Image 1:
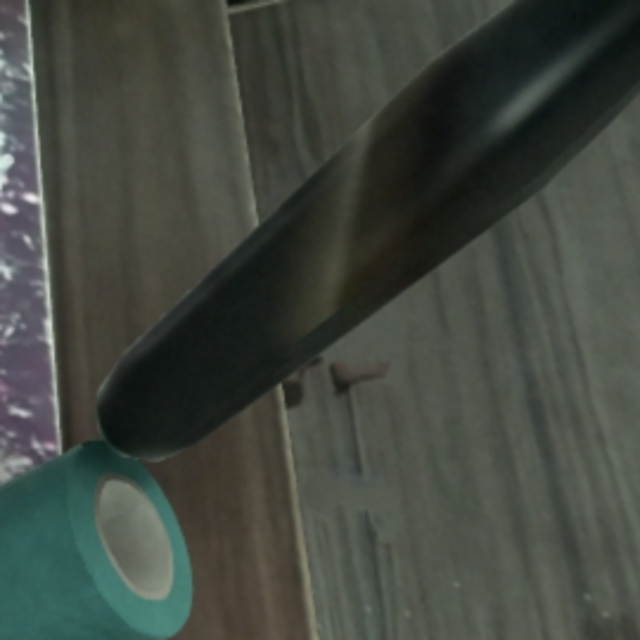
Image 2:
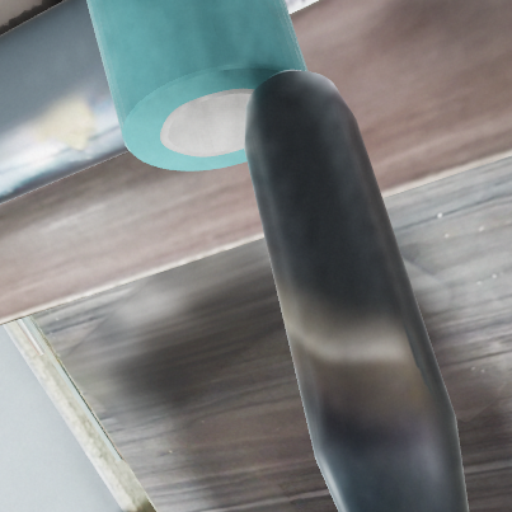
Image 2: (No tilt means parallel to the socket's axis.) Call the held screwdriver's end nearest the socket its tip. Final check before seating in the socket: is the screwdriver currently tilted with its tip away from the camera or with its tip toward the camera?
It is tilted with its tip 15° away from the camera.

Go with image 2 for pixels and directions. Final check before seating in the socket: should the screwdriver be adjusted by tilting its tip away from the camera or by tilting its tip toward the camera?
It should be adjusted by tilting its tip 15° toward the camera.

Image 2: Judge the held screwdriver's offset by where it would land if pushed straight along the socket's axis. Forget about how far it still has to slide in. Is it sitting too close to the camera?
Yes

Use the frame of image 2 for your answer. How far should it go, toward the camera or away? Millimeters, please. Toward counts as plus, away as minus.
-12 mm

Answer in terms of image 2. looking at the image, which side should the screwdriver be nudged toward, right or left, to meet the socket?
left

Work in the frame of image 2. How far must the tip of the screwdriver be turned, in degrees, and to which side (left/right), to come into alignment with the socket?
2 degrees, left
